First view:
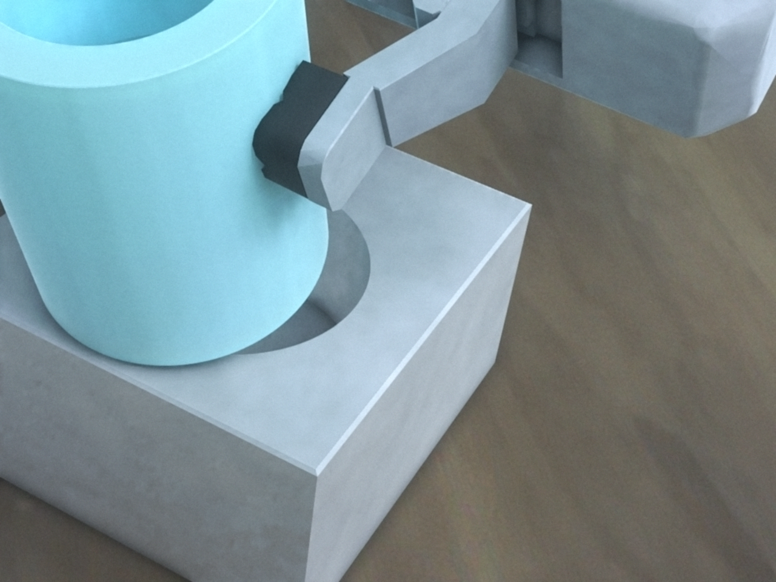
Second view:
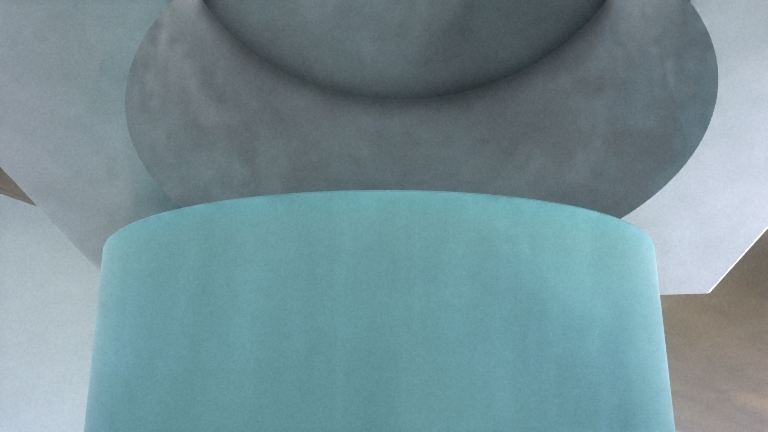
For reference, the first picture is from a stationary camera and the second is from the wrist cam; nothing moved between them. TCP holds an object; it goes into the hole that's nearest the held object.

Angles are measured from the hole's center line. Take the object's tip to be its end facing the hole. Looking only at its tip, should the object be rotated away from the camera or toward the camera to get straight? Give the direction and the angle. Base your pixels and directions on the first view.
Toward the camera, 12°
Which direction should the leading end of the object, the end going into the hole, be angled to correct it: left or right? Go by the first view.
left
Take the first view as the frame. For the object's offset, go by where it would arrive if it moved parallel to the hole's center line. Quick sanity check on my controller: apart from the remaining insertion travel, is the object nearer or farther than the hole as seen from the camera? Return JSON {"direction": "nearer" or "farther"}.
{"direction": "nearer"}
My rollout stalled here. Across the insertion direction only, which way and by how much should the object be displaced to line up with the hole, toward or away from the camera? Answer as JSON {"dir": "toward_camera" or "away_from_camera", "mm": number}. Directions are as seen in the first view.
{"dir": "away_from_camera", "mm": 6.6}
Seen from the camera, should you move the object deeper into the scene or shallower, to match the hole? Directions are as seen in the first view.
Deeper
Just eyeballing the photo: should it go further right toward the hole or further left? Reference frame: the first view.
It should go further right.
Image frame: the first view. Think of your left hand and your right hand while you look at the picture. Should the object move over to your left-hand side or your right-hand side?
It should move over to the right-hand side.
